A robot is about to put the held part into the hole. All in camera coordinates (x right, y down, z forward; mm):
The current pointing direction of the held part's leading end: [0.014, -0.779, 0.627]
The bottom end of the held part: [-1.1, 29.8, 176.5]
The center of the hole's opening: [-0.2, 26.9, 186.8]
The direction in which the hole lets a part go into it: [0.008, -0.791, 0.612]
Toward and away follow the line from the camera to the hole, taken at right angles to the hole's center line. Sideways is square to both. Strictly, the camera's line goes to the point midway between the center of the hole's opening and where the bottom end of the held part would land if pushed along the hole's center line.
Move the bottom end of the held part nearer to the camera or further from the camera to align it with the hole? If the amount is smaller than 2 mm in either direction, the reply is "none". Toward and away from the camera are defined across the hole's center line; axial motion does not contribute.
further
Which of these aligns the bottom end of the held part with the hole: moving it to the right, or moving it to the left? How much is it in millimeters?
right, 0.9 mm
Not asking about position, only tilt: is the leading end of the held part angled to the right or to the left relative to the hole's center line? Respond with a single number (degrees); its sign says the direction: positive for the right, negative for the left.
+0.4
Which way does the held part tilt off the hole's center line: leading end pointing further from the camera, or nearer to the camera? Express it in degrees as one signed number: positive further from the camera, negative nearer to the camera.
+1.2
